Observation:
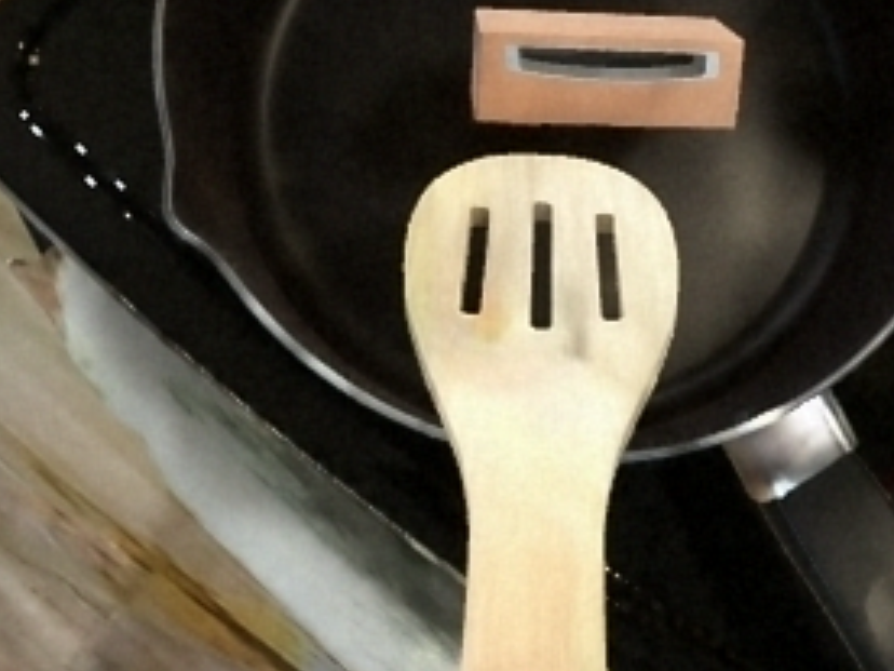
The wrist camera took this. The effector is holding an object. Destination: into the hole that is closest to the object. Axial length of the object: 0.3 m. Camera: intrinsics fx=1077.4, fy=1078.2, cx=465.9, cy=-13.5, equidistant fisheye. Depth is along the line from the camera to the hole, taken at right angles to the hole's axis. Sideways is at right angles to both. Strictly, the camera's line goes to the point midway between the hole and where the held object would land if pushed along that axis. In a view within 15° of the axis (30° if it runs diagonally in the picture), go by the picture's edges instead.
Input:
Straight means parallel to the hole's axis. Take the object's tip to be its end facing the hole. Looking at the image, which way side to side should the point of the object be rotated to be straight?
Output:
Left
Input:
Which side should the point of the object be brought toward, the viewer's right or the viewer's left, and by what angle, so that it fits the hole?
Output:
The viewer's left, 9.7°
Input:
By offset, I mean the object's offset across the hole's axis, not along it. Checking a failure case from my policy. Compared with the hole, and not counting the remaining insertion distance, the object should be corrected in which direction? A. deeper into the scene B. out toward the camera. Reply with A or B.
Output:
B
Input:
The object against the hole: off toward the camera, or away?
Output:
away
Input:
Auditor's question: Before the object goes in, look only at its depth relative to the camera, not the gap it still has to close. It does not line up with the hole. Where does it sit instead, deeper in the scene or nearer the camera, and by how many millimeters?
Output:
Deeper in the scene, 14.3 mm
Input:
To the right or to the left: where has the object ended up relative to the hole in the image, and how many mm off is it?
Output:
To the left, 25.8 mm
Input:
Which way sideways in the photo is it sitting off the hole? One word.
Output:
left
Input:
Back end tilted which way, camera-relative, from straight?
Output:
Away from the camera.
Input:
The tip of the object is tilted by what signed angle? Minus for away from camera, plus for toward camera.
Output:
+8.4°
